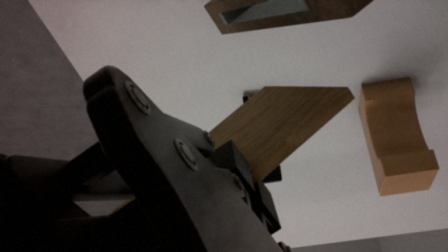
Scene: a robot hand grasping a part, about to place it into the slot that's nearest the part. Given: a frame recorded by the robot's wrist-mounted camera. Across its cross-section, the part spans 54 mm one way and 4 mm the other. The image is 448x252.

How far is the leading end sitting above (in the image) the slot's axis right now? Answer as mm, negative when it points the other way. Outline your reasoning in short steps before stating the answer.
Leading end at [303, 91], slot at [255, 11]
Gap along the axis ≈ 2.5 mm
Pushed straight in, it lands at [309, 86]
Its miss has a component of 91.6 px toward the bottom of the picture
Scale that way ≈ 3.27 px/mm
Offset = 91.6 / 3.27 = 28.0 mm
Answer: -28.0
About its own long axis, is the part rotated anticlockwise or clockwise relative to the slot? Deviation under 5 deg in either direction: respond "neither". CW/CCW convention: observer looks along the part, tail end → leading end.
neither
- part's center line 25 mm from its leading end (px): [243, 142]
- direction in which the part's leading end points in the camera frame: [0.75, -0.62, 0.21]
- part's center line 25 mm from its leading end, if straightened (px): [242, 140]
